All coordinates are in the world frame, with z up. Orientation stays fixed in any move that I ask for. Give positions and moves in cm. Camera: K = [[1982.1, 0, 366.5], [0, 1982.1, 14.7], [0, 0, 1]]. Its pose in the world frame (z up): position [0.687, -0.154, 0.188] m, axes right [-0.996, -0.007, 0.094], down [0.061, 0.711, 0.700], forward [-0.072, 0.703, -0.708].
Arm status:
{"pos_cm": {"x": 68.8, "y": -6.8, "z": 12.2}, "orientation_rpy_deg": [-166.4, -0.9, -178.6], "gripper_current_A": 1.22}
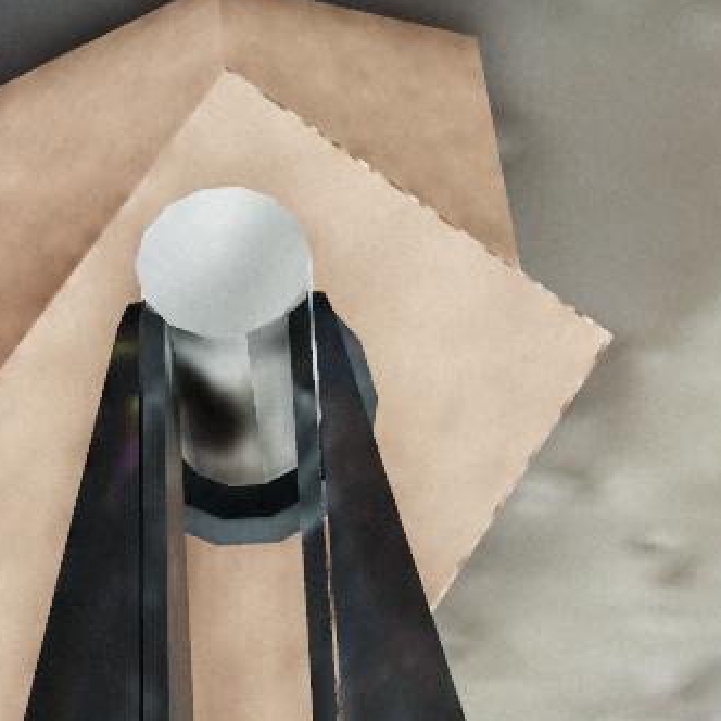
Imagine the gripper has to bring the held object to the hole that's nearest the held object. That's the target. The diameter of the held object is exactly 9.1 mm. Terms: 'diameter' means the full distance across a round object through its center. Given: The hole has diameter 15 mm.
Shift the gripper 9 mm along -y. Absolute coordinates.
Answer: {"x": 68.8, "y": -7.7, "z": 12.2}

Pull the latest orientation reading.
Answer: [-166.4, -0.9, -178.6]
